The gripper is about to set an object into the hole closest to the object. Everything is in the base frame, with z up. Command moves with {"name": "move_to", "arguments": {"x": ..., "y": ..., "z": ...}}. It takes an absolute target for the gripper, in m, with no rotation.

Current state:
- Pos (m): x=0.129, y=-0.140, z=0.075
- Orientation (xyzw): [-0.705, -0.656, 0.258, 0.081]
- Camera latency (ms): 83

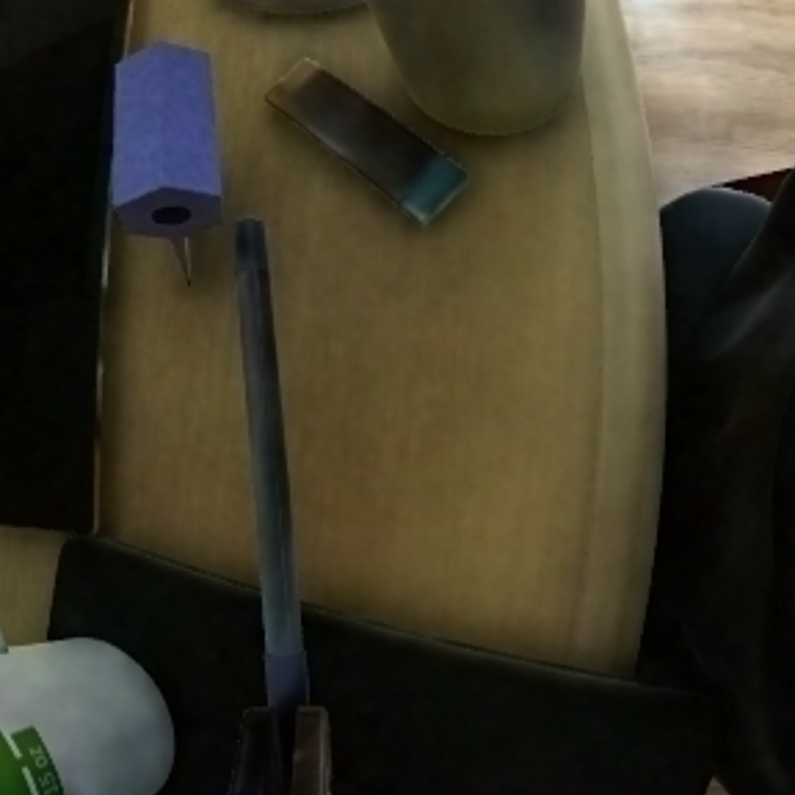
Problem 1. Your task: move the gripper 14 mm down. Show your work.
Now at x=0.129, y=-0.140, z=0.075
Move by x=0.000, y=0.000, z=-0.014
x: 0.129 + 0.000 = 0.129
y: -0.140 + 0.000 = -0.140
z: 0.075 - 0.014 = 0.061
=> {"name": "move_to", "arguments": {"x": 0.129, "y": -0.140, "z": 0.061}}
